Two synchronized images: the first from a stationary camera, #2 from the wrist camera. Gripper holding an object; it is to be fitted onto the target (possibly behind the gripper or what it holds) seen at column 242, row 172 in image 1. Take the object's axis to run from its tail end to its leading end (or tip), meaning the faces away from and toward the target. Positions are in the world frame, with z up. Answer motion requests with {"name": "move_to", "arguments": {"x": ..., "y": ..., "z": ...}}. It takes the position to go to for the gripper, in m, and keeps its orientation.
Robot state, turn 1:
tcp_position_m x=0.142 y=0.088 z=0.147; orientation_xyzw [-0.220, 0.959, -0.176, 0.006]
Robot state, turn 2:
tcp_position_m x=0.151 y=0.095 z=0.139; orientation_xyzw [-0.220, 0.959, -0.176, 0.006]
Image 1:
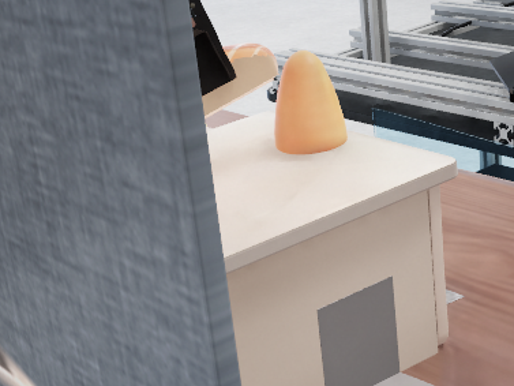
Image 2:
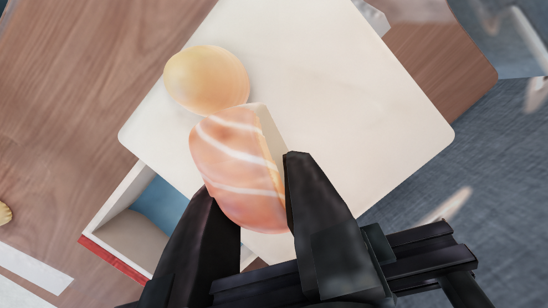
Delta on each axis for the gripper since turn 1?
x=0.009 y=0.007 z=-0.008
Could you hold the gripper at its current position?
{"name": "move_to", "arguments": {"x": 0.151, "y": 0.095, "z": 0.139}}
